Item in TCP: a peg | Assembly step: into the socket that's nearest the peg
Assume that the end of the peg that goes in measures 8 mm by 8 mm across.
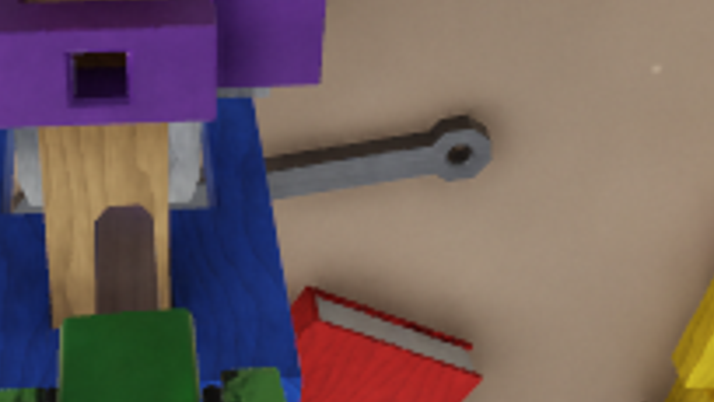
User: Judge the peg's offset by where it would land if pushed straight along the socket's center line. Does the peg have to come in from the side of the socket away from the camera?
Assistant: Yes

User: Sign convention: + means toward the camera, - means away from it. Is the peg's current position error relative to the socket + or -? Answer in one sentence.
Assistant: The error is -.

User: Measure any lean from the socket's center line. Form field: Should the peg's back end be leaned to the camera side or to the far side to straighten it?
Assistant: The back end should be leaned 3.9° to the far side.

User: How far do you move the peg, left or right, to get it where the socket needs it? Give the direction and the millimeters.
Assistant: 3.1 mm left

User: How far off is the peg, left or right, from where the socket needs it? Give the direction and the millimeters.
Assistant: 3.1 mm right
